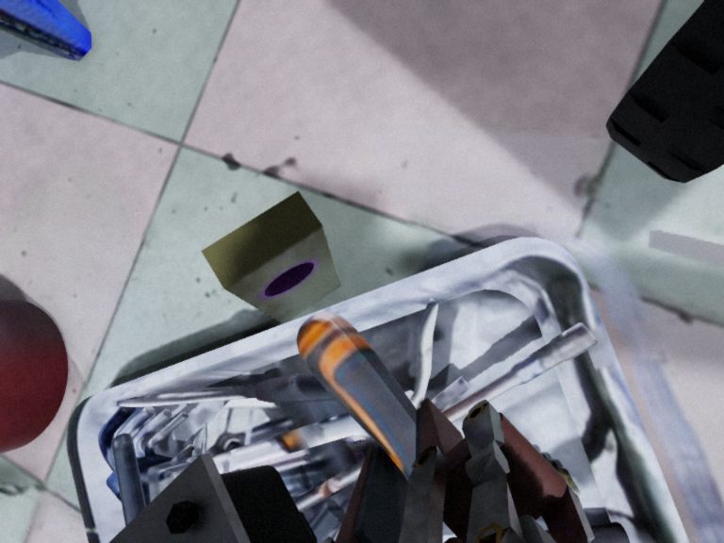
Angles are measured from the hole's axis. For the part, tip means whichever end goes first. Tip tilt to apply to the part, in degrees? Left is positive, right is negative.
-7°
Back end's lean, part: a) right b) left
a
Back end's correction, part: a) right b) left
b
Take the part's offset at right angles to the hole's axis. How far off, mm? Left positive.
2.8 mm
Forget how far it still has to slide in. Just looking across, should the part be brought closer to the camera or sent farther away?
farther away
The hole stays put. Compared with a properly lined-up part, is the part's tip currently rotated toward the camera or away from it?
The tip is rotated 4° away from the camera.
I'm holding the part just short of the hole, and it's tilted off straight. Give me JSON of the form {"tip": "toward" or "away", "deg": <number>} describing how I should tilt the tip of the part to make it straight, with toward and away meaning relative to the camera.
{"tip": "toward", "deg": 4}
